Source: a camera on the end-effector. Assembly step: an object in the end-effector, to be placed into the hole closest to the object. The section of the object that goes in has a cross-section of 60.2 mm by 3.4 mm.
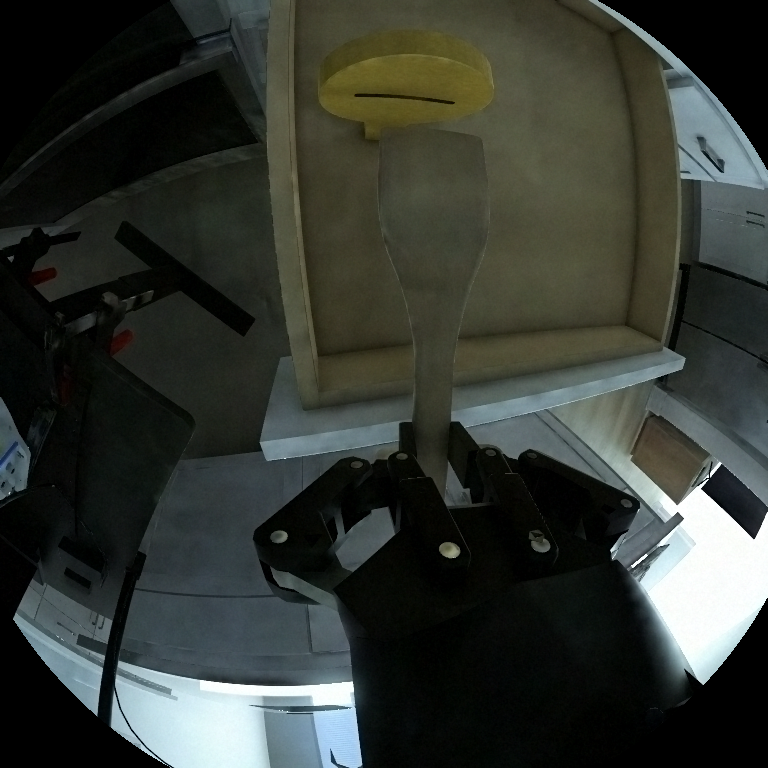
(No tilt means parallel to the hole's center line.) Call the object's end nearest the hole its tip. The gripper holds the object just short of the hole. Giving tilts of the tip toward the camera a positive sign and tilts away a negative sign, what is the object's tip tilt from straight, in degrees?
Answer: -15°
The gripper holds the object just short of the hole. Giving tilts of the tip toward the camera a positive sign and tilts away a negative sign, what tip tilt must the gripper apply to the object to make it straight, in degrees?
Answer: +15°
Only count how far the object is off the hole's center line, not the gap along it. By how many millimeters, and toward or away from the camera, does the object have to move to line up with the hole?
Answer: 3 mm away from the camera.
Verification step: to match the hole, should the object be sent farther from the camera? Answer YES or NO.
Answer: YES
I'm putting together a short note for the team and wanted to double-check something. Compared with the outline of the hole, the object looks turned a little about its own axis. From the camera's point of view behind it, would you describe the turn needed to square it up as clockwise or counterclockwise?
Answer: Clockwise
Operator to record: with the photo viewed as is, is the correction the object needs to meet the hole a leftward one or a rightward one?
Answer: Leftward
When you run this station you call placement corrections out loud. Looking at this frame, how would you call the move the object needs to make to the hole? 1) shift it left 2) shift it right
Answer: 1
